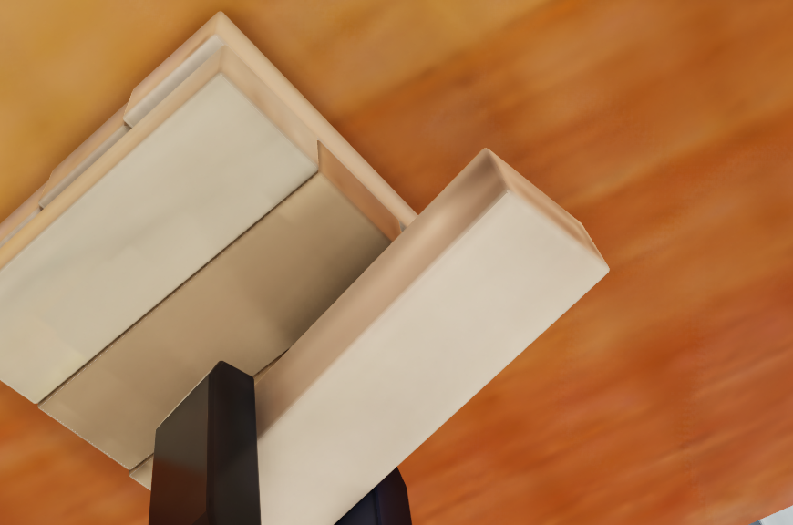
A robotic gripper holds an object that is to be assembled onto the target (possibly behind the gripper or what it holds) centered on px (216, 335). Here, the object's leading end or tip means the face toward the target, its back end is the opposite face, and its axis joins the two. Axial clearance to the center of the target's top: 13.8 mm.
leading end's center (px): (384, 335)
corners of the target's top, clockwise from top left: (33, 407), (319, 169), (410, 258), (130, 474)
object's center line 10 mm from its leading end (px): (392, 371)
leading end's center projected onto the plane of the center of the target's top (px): (377, 292)
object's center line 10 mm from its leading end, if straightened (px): (389, 370)
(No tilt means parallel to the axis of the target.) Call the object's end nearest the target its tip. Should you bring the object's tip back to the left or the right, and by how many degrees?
The right, 3°
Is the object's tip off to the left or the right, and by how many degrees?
The left, 3°
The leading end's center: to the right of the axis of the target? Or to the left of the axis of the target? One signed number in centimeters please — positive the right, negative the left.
+3.0
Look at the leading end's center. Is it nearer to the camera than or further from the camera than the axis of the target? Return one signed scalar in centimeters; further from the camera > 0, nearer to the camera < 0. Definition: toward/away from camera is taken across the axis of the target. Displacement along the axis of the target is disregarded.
-0.9
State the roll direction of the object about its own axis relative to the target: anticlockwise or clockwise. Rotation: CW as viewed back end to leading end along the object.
anticlockwise
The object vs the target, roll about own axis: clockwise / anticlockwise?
anticlockwise
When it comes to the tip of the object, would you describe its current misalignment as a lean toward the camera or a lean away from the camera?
Toward
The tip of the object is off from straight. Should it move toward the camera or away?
away
